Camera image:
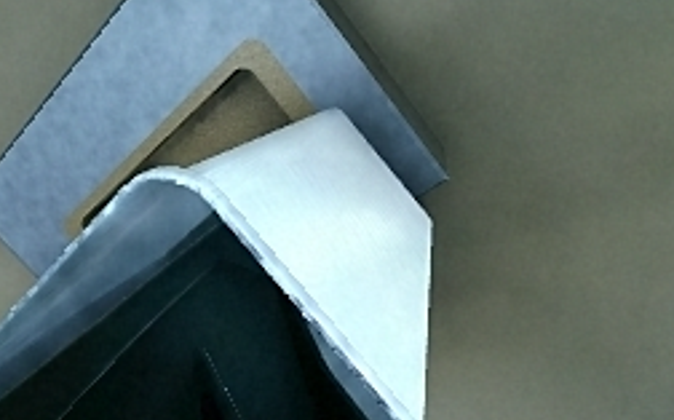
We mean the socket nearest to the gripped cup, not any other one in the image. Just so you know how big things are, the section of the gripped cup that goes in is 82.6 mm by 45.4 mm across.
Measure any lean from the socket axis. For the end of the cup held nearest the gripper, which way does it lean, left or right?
left
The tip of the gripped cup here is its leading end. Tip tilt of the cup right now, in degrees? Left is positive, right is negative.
-5°
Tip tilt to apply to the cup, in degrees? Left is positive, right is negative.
+5°
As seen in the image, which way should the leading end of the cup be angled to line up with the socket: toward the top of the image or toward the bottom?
top
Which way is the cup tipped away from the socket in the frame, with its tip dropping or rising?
dropping
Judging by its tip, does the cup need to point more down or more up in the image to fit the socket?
up
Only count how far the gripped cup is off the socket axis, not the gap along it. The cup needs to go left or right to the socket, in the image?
Left
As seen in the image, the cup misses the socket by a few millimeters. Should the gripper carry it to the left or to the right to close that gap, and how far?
To the left, 28.3 mm
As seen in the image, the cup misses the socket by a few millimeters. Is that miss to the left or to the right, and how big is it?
To the right, 28.3 mm
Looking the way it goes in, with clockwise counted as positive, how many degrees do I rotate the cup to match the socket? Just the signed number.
+3
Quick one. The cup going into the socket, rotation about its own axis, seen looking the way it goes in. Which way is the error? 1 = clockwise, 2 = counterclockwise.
2
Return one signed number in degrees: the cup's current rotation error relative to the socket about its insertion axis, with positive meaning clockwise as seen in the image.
-3
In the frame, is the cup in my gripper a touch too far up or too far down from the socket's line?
down
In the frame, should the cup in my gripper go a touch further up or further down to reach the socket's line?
up
